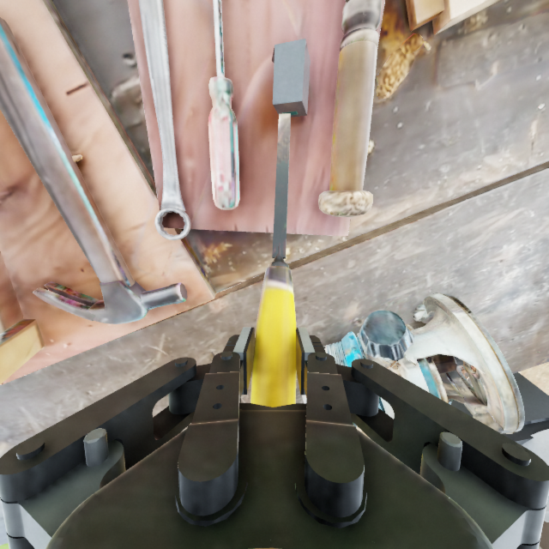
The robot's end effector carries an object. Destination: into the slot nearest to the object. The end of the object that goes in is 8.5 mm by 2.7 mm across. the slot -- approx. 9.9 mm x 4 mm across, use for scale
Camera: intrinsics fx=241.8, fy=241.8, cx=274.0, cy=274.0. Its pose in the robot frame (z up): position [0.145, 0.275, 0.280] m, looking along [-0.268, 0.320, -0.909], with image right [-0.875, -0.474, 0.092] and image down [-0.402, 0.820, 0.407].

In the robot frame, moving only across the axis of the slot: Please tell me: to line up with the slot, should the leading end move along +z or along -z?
-z
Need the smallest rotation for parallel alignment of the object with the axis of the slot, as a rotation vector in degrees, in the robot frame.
[-17, -8, 2]
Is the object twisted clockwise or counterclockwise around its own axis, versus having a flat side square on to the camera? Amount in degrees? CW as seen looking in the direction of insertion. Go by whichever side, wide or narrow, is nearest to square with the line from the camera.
Can't tell exactly from this view: somewhere between 28° clockwise and 12° counterclockwise. A closer look or another angle would help.
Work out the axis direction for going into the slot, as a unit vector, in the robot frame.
[0.40, -0.88, -0.27]
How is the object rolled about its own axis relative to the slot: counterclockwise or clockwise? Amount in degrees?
Hard to tell from this view: probably between 45° clockwise and 5° clockwise. A closer look or another angle would help.
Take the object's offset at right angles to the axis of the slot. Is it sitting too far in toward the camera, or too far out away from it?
Too far in toward the camera
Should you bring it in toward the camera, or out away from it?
Out away from it
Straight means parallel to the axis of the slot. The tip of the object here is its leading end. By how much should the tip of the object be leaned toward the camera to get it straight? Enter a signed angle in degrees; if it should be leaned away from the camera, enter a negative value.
19°
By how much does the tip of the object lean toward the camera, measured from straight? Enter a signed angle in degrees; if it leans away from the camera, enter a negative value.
-19°
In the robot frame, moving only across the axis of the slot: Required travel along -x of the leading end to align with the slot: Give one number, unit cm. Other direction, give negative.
0.5
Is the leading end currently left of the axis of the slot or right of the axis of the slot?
Left
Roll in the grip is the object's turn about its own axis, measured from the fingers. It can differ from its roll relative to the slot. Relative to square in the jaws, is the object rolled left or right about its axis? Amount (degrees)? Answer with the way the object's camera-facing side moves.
Can't tell exactly from this view: somewhere between 34° left and 7° right. A closer look or another angle would help.
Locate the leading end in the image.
(284, 113)
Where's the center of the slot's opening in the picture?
(290, 113)
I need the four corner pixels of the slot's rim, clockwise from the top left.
(283, 112), (295, 111), (297, 114), (284, 115)
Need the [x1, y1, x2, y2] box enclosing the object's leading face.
[279, 113, 290, 114]
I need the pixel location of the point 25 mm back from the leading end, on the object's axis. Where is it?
(283, 144)
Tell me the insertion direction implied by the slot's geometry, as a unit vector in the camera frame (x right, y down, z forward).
[0.04, -0.99, -0.14]
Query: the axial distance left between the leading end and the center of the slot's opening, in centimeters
0.4
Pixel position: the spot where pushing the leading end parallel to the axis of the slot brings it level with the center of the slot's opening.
(285, 107)
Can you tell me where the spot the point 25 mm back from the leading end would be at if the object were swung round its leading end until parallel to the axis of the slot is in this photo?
(283, 150)
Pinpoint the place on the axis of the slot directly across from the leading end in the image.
(289, 119)
